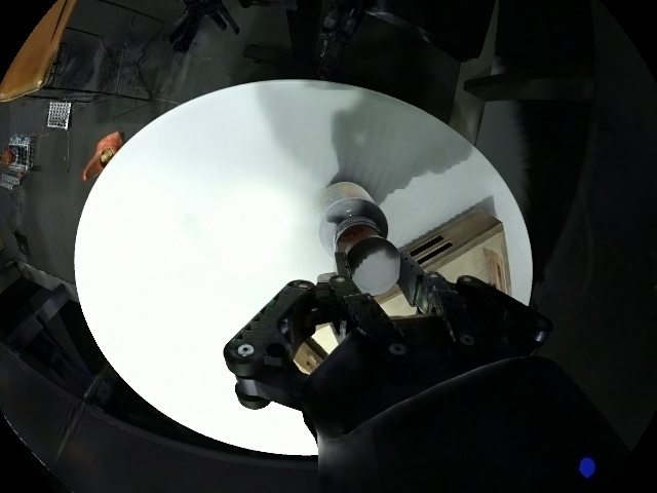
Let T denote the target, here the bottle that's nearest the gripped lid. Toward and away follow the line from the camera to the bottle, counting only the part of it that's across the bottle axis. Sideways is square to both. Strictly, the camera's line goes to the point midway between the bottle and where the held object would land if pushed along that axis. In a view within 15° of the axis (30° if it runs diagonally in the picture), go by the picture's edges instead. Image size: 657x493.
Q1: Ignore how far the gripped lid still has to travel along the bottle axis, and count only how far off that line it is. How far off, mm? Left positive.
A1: -2.3 mm

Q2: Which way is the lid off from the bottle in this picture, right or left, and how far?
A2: Right, 2.3 mm

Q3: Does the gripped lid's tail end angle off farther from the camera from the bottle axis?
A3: No

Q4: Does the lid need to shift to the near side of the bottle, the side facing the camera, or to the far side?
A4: near

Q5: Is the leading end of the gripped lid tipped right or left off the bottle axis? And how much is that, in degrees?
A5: Left, 6.5°
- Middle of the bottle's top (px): (359, 247)
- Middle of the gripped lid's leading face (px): (369, 263)
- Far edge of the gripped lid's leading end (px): (380, 288)
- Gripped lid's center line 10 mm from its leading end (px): (373, 266)
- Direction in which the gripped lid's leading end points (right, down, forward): [-0.05, -0.15, 0.99]
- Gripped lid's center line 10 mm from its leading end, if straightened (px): (372, 271)
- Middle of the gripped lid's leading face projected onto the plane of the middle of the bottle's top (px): (367, 256)
